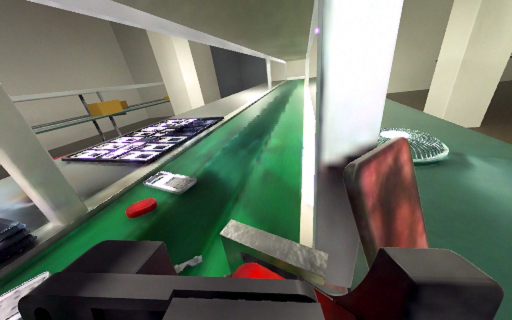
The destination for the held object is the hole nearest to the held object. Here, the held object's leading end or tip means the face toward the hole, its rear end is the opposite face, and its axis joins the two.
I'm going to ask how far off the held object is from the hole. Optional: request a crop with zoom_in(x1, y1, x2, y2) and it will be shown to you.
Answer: zoom_in(200, 160, 360, 320)
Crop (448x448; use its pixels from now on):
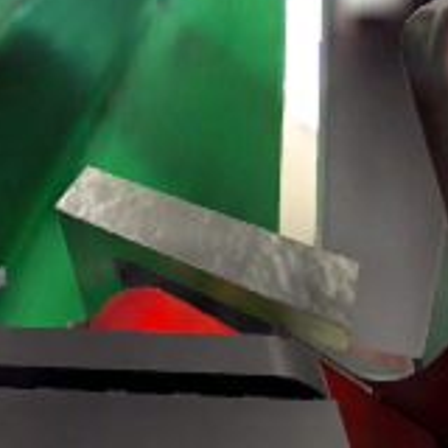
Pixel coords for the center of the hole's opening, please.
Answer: [191, 303]
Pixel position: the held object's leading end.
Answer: [205, 322]
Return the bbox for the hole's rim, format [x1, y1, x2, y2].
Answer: [113, 257, 281, 354]
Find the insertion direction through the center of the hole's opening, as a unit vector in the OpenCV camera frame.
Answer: [0.46, -0.45, 0.77]
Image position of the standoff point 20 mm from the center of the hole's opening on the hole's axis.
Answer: [163, 366]
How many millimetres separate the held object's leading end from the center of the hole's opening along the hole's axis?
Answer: 9 mm
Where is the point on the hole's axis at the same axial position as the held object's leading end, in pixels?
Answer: [179, 328]
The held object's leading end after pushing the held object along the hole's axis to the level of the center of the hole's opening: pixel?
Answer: [216, 295]
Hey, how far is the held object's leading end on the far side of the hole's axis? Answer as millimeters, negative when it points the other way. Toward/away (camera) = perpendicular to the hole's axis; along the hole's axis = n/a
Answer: -12
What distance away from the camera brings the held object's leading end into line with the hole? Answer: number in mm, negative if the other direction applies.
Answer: 12
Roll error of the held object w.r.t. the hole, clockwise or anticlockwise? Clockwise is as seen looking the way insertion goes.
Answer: clockwise
